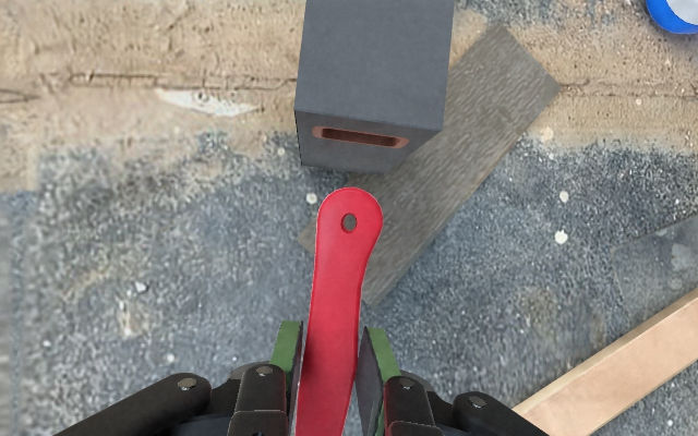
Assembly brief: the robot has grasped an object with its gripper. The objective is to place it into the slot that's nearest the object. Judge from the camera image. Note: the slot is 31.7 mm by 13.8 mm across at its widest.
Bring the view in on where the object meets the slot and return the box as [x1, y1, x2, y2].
[100, 20, 490, 410]
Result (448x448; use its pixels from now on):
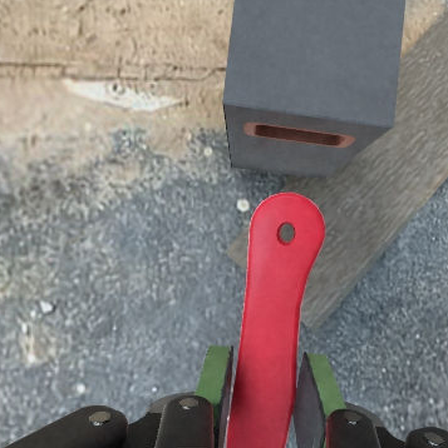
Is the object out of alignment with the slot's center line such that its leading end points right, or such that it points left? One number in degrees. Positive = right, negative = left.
2
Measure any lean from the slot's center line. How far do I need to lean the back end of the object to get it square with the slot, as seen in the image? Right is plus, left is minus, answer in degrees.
2°
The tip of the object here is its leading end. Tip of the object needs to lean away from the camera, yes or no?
Yes
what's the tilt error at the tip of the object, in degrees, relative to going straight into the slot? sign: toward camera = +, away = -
+6°
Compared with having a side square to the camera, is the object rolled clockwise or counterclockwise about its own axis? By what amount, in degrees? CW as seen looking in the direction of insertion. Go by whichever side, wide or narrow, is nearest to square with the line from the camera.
counterclockwise, 6°
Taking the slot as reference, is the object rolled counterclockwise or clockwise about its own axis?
counterclockwise
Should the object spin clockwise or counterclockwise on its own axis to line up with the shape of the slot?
clockwise
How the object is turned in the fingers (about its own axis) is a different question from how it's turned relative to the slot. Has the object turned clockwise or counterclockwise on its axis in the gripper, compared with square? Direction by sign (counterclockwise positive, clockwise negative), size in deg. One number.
10
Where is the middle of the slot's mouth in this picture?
(298, 135)
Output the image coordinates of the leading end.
(293, 192)
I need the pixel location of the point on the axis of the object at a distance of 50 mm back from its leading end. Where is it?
(273, 334)
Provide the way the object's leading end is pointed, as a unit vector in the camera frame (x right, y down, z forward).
[0.14, -0.99, -0.06]
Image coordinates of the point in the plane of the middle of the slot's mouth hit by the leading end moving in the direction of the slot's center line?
(299, 133)
